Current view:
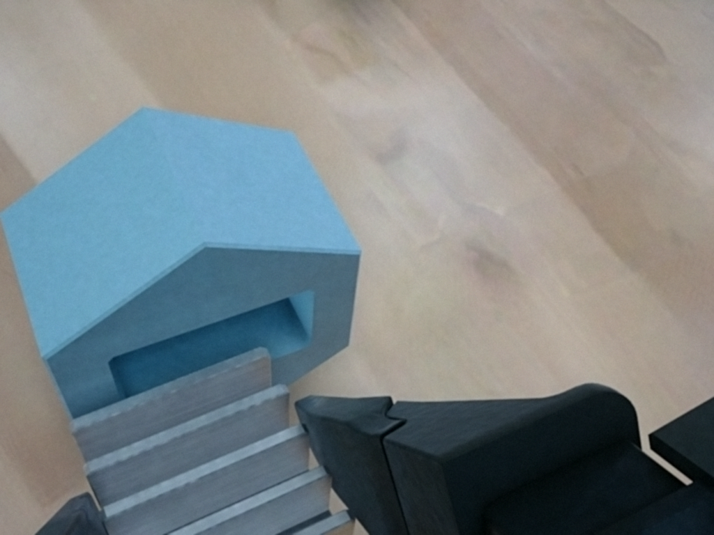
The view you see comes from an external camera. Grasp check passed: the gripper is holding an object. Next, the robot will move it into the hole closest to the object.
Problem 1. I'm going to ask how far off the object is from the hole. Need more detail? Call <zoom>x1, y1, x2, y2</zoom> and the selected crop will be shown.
<zoom>0, 95, 440, 535</zoom>
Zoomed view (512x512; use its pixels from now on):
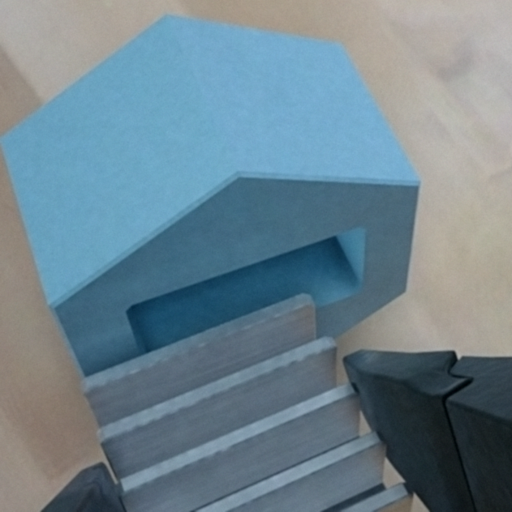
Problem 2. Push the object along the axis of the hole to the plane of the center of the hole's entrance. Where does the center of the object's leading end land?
(198, 347)
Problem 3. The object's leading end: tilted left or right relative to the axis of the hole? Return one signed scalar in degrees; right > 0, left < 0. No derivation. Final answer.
-2
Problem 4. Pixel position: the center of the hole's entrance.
(253, 298)
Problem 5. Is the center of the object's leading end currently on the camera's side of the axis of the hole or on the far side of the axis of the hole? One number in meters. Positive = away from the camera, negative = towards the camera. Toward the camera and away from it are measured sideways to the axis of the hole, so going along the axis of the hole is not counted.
0.0091
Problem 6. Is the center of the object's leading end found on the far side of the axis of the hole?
Yes
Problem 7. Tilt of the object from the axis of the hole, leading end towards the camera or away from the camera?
Away
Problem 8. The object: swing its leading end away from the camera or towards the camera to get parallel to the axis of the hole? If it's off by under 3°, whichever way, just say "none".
none
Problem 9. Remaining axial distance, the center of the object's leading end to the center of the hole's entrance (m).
0.0035 m
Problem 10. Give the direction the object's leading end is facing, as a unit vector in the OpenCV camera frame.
[-0.46, -0.72, 0.52]
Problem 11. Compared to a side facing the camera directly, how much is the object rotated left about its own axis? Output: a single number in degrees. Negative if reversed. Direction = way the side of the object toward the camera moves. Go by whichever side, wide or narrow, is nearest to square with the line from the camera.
-5
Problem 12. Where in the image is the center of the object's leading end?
(204, 363)
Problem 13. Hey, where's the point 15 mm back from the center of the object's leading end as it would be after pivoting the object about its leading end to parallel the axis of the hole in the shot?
(231, 434)
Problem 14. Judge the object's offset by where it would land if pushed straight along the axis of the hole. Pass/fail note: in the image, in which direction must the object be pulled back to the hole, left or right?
Right
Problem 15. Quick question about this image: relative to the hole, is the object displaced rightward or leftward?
It's displaced leftward.
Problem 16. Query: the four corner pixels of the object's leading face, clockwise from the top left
(77, 379), (309, 289), (311, 349), (102, 435)
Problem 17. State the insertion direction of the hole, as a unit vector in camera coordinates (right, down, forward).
[-0.43, -0.75, 0.51]
